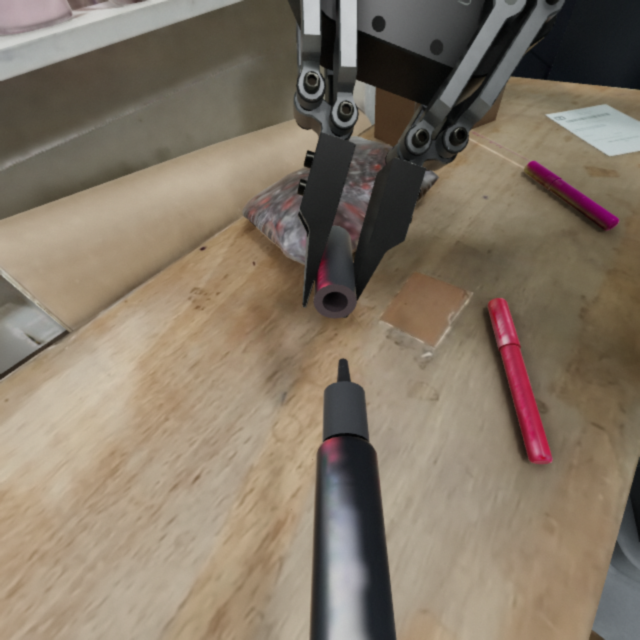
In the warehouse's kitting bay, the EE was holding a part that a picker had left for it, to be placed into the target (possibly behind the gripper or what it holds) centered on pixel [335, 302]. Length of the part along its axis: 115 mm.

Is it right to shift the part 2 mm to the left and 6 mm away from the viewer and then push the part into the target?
No. That move goes the wrong way. Shift the part 2 mm to the left and 6 mm toward the viewer. Then push it straight in.
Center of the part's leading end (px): x=343, y=360
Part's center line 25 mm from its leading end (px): x=345, y=436
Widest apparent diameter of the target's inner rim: 25 px
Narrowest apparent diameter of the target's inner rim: 20 px
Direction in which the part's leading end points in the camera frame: [0.03, -0.66, 0.75]
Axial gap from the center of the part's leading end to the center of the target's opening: 23 mm
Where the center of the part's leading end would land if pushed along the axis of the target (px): x=341, y=314
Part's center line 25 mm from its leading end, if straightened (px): x=345, y=436
